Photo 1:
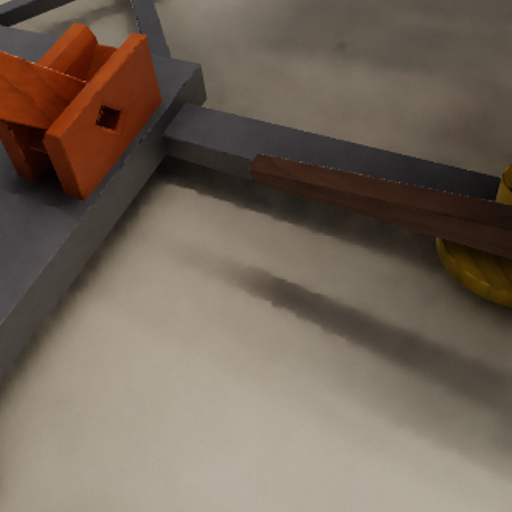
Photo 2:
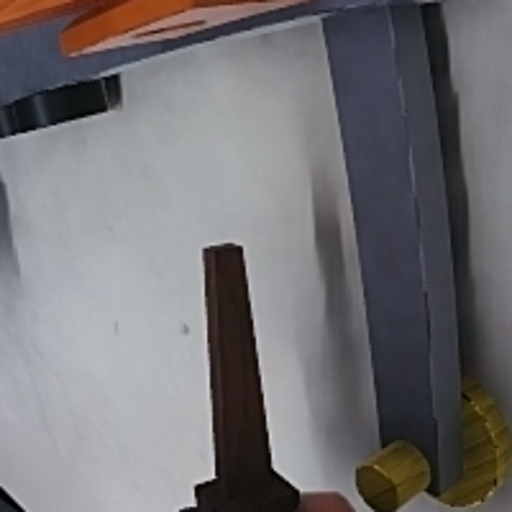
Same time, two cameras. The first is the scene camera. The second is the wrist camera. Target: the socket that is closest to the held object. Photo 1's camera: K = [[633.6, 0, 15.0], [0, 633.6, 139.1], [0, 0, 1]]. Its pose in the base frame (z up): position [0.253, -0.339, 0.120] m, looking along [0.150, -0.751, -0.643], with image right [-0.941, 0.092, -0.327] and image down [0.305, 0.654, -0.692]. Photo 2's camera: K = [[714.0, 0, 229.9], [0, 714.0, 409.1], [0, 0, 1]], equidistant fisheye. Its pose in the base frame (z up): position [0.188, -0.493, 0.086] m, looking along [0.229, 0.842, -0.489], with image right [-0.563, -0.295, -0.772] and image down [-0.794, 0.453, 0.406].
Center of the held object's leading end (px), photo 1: (255,168)
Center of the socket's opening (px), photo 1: (110,118)
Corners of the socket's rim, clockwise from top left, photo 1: (103,103), (123,110), (117,131), (96,126)
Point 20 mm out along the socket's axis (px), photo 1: (196,142)
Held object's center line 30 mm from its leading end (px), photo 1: (445,216)
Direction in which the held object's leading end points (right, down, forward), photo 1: [-0.67, -0.20, 0.71]
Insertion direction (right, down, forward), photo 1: [-0.74, -0.25, 0.62]
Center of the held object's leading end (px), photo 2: (222,246)
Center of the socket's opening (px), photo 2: (168,28)
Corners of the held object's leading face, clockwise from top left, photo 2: (201,247), (231,241), (244,245), (212,251)
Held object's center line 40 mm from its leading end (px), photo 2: (245,487)
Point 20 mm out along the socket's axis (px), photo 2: (200,168)
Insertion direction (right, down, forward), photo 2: [-0.21, -0.88, -0.44]
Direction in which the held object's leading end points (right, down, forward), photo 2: [-0.09, -0.91, -0.41]
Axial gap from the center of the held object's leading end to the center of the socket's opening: 32.0 mm
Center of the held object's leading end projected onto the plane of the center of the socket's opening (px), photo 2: (173,28)
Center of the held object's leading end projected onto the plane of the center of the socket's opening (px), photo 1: (109,126)
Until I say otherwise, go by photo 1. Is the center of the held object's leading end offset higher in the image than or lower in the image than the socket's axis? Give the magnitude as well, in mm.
Lower, 1.6 mm
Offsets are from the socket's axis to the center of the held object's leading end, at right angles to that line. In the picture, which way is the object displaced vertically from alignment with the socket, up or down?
Down
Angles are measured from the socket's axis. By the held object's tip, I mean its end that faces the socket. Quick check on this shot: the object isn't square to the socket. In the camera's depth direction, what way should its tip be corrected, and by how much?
Toward the camera, 7°
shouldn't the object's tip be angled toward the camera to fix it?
yes
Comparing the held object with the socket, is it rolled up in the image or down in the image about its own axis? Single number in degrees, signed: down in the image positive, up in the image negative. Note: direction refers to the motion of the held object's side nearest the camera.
-26
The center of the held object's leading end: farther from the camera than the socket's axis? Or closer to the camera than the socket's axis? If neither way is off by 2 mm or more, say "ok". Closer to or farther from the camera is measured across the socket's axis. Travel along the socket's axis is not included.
ok
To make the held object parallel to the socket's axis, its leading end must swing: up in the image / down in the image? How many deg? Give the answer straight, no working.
Up, 2 degrees
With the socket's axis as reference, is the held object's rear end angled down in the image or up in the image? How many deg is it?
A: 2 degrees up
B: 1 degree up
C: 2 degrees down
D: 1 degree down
A
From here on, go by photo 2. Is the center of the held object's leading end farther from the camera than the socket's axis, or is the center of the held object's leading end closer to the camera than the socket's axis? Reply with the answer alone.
Farther
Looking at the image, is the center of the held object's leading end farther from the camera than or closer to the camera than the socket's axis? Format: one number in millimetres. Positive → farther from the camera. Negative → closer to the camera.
1.6
